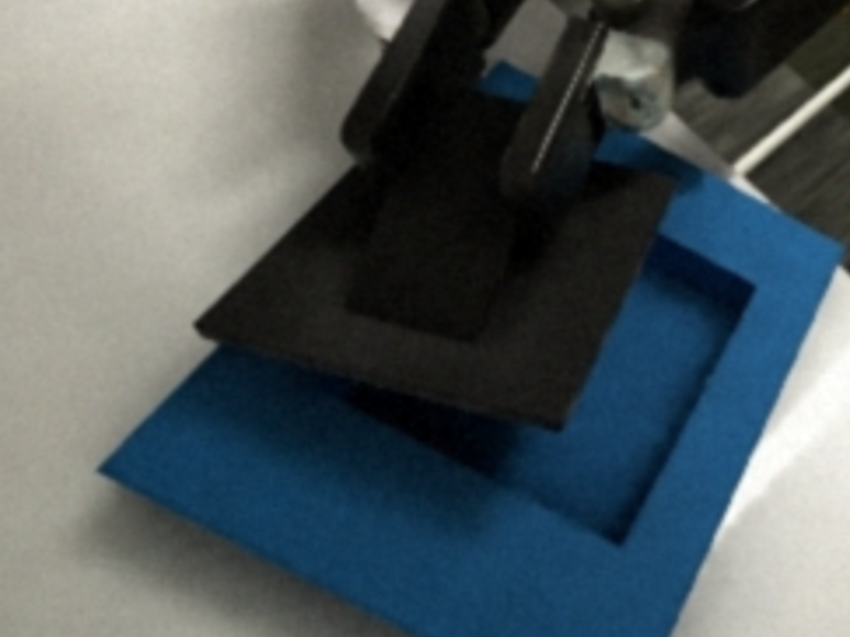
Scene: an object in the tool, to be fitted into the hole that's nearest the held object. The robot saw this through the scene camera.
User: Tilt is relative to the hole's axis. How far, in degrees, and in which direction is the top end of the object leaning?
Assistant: 5.9° to the left
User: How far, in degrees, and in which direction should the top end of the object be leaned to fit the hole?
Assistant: 5.9° to the right
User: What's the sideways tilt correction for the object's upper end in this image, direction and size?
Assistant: Right, 5.9°
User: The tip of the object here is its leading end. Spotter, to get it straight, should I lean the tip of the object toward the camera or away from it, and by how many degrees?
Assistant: Away from the camera, 14.8°
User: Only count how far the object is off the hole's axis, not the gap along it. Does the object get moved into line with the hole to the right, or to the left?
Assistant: right
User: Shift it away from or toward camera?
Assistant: Toward
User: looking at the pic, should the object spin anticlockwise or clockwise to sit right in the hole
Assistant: clockwise
